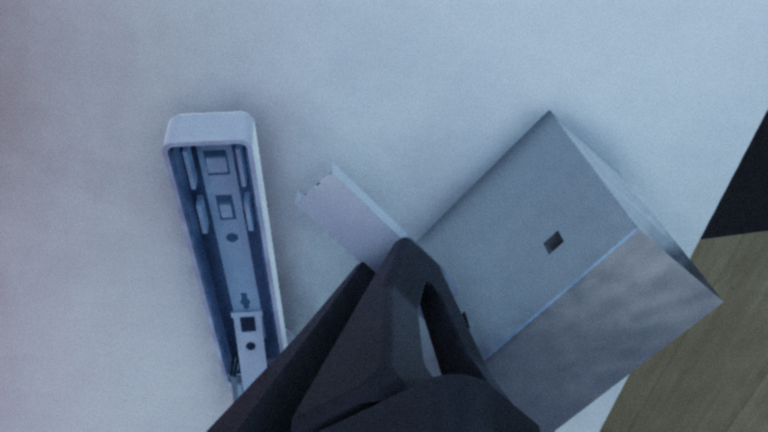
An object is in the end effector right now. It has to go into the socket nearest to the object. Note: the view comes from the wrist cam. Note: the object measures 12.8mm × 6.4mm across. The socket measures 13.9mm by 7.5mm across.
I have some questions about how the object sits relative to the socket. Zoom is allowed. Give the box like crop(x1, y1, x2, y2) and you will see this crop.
crop(290, 160, 550, 420)
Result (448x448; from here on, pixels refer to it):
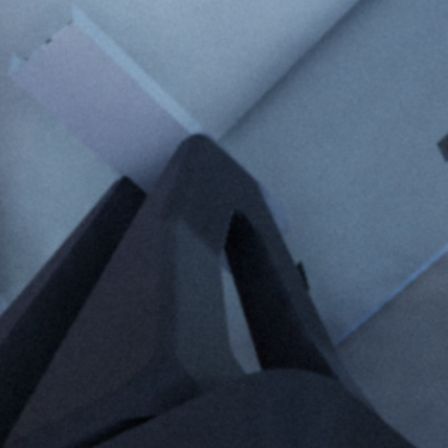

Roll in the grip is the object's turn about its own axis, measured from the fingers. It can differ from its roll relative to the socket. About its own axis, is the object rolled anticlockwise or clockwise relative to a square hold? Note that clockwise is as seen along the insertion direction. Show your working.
Across its leading end, its midline runs from [227, 262] to [288, 218]
Square in the fingers, that would run from [227, 257] to [288, 223]
So it's rolled about 12° anticlockwise
So: anticlockwise

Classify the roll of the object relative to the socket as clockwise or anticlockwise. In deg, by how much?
anticlockwise, 1°

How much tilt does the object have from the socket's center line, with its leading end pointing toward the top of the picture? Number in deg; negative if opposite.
-8
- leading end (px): [257, 240]
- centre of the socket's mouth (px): [276, 300]
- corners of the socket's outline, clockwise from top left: [245, 311], [301, 260], [309, 290], [251, 341]
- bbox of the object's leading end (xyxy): [225, 206, 291, 274]
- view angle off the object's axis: 57°
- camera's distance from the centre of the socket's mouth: 20.0 cm
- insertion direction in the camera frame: [0.75, 0.52, 0.40]
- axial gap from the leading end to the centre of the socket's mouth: 9.6 mm
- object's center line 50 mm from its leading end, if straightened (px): [11, 79]
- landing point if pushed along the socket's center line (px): [299, 267]
